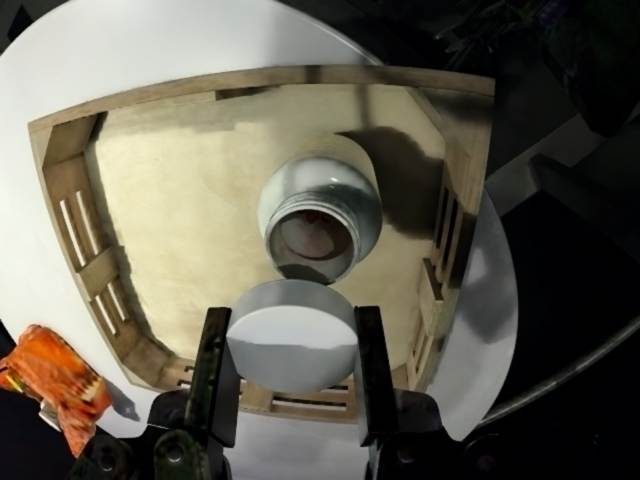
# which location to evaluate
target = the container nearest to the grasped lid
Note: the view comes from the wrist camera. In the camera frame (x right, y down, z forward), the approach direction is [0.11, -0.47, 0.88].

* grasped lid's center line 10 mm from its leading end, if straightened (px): (287, 353)
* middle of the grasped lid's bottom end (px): (293, 329)

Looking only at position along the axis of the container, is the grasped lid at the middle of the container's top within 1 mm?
no
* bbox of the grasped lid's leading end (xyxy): [230, 278, 358, 368]

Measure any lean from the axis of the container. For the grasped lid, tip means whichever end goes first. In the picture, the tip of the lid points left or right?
left

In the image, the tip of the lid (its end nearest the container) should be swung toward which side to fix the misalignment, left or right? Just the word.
right
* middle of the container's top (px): (310, 248)
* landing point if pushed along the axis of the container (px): (307, 275)
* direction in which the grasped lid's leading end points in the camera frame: [-0.03, -0.49, 0.87]
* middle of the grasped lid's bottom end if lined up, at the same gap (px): (295, 301)
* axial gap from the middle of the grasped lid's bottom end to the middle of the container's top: 30 mm

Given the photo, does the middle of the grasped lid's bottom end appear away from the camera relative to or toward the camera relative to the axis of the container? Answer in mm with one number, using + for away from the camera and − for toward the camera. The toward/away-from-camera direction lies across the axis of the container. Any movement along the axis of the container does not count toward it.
+12

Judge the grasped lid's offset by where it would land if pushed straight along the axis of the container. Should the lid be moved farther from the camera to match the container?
No
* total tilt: 7.9°
